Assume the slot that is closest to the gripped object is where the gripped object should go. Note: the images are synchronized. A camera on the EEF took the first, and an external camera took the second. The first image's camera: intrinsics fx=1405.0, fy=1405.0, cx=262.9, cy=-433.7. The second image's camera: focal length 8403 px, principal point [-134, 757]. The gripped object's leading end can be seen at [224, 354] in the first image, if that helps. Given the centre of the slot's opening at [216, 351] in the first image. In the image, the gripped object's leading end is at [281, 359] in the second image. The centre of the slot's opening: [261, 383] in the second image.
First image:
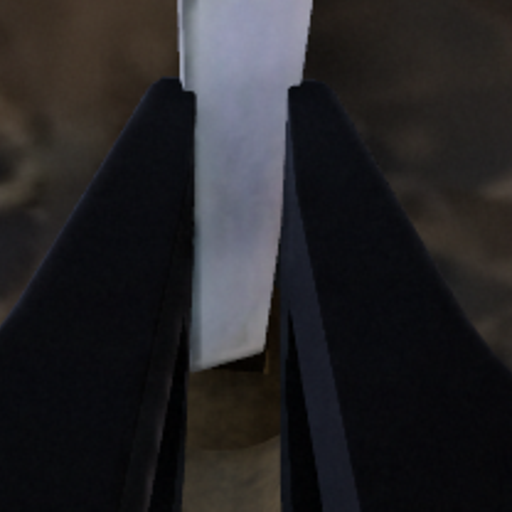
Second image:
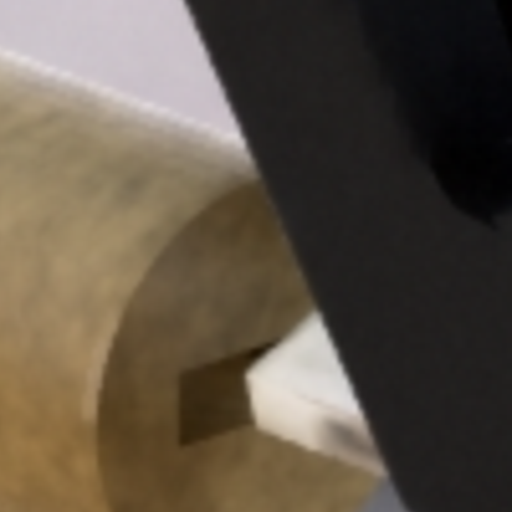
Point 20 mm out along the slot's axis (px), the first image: [241, 159]
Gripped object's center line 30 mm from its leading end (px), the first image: [240, 55]
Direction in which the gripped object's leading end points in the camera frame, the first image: [-0.05, 0.92, 0.38]
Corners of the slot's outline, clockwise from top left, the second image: [177, 372], [344, 319], [344, 394], [177, 448]
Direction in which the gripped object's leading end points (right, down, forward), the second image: [-0.67, -0.26, 0.69]
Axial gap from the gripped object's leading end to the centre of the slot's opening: 1.7 mm
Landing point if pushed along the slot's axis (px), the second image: [251, 347]
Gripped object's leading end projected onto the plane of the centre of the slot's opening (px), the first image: [221, 370]
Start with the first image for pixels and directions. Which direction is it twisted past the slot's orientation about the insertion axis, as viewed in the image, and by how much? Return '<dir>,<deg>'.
counterclockwise,12
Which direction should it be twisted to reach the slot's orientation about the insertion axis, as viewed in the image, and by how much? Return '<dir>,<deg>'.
clockwise,12
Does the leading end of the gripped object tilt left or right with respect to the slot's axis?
Right
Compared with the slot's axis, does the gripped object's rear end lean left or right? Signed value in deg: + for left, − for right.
+3
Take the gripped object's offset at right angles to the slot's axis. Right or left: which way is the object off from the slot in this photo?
It's off to the right.
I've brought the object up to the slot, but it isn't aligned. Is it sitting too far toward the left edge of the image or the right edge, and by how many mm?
The right edge, 0.7 mm
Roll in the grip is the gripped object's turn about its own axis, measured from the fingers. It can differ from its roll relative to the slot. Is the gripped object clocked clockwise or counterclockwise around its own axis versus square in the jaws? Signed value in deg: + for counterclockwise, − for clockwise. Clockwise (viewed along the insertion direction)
+11
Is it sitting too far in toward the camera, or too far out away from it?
Too far in toward the camera
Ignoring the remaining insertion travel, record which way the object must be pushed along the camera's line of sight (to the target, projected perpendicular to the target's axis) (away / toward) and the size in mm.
Away, 1.6 mm
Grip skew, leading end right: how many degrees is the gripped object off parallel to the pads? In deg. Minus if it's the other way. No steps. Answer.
-1
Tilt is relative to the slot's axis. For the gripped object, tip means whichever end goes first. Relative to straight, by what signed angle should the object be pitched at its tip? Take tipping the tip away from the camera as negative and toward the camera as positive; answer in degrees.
+2°
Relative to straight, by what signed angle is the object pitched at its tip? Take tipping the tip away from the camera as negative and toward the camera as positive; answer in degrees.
-2°
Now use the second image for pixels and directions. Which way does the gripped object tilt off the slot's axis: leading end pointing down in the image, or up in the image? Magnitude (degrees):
Down, 3°
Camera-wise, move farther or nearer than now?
Farther
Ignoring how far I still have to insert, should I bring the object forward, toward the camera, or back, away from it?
I should bring it back.
